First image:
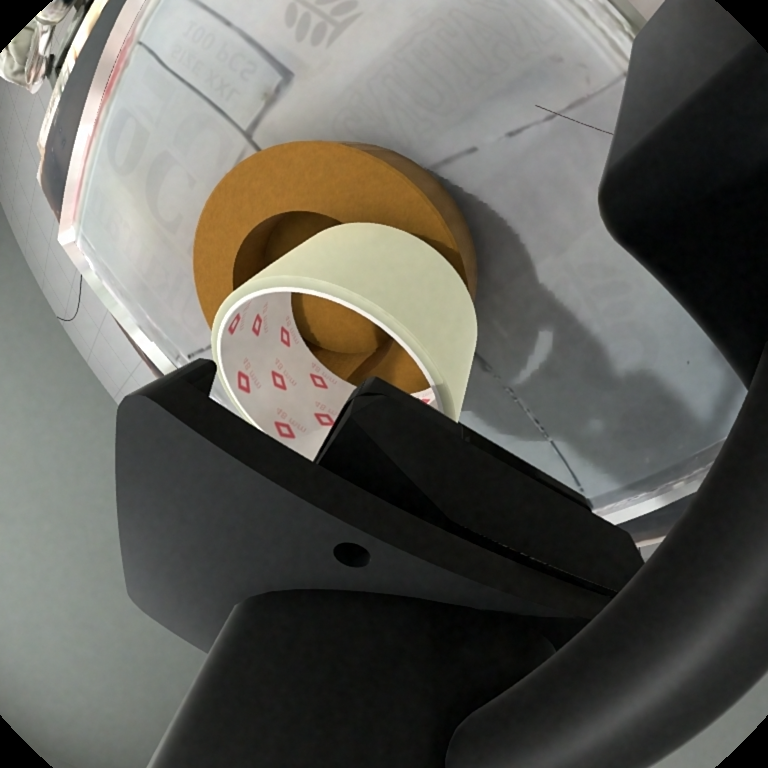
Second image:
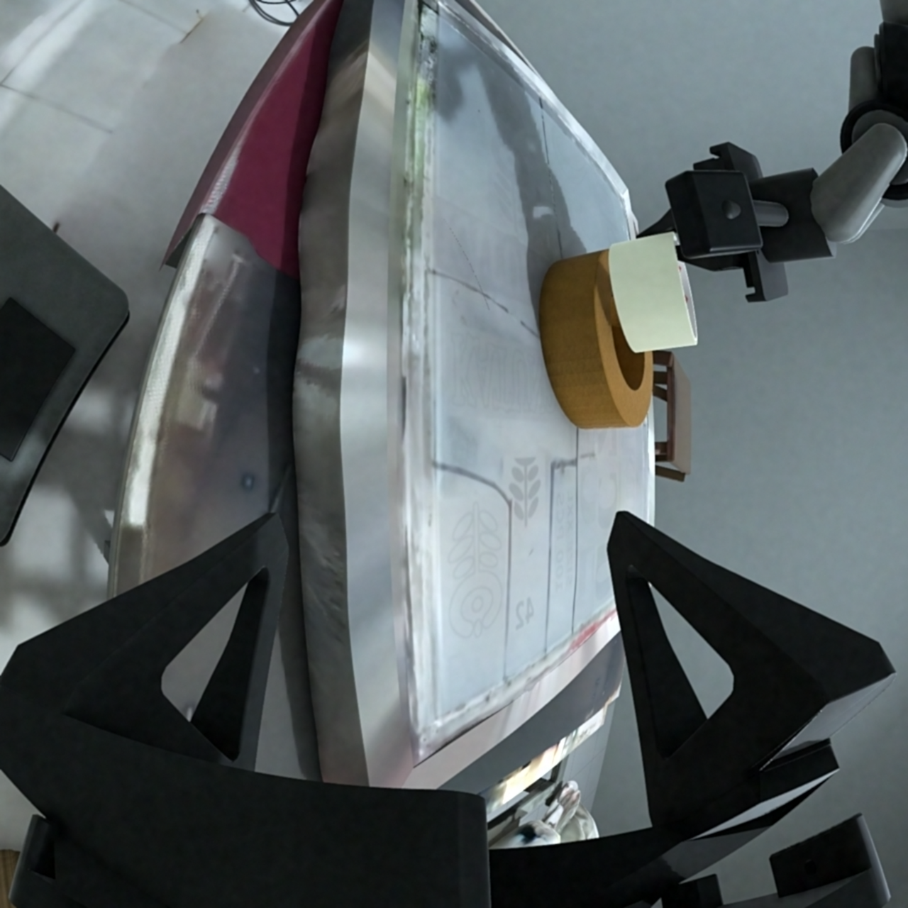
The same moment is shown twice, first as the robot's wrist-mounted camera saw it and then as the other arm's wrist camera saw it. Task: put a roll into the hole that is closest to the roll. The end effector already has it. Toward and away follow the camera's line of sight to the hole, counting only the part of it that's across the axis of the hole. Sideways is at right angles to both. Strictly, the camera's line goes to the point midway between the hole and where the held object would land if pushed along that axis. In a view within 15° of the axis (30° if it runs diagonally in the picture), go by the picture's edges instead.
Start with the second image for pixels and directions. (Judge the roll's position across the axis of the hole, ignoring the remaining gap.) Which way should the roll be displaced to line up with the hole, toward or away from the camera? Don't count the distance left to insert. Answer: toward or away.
away

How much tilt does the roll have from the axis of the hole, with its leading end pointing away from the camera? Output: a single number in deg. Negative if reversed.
-4

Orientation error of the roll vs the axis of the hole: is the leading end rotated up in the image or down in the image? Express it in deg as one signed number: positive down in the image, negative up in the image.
1

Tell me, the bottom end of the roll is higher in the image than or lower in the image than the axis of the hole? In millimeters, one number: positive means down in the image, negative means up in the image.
-30.9
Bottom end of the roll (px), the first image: (372, 323)
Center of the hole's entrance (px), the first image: (306, 304)
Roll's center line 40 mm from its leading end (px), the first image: (329, 387)
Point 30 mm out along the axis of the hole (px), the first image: (270, 335)
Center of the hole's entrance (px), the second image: (629, 337)
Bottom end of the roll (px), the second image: (626, 297)
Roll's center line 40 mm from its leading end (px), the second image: (676, 289)
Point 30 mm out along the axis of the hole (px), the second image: (664, 332)
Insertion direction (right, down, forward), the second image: [-0.77, 0.02, 0.64]
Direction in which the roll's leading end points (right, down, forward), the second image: [-0.81, 0.05, 0.58]
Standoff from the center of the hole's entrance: 7.6 mm
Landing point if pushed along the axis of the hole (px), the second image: (617, 299)
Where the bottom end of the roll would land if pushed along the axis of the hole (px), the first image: (377, 316)

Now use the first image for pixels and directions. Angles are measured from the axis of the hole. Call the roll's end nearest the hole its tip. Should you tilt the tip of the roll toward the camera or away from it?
away

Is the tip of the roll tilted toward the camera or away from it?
toward
